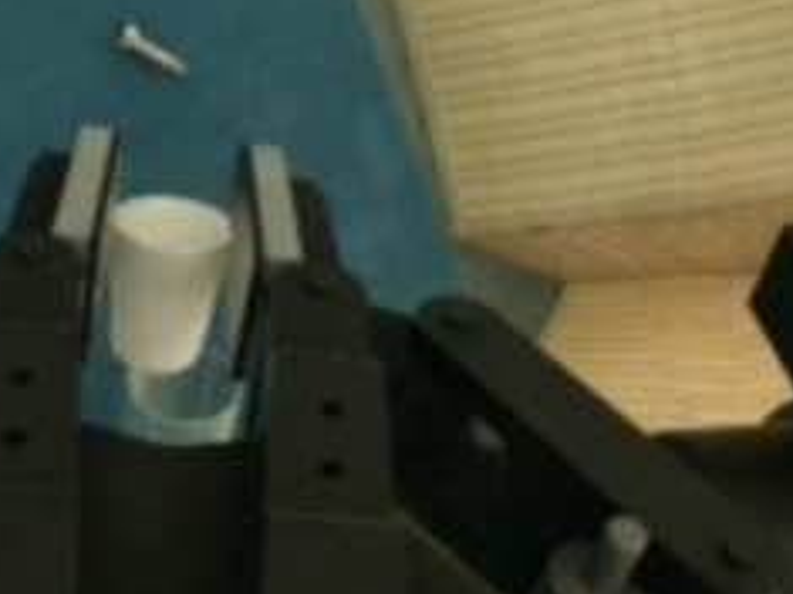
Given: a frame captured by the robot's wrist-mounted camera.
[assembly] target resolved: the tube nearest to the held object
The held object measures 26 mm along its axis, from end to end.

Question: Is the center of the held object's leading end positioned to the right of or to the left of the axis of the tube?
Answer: Left

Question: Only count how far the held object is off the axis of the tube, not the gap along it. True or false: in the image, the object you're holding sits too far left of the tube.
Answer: True

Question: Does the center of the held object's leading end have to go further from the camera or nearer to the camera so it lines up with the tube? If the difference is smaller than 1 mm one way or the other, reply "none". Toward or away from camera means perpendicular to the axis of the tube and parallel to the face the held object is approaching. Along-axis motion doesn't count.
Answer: none

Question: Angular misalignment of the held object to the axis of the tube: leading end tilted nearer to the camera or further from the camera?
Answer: Nearer
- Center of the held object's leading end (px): [154, 351]
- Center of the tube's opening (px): [185, 380]
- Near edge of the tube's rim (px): [179, 418]
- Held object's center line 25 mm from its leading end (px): [172, 227]
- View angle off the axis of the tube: 44°
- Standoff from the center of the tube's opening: 6.1 mm
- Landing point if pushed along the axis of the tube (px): [150, 374]
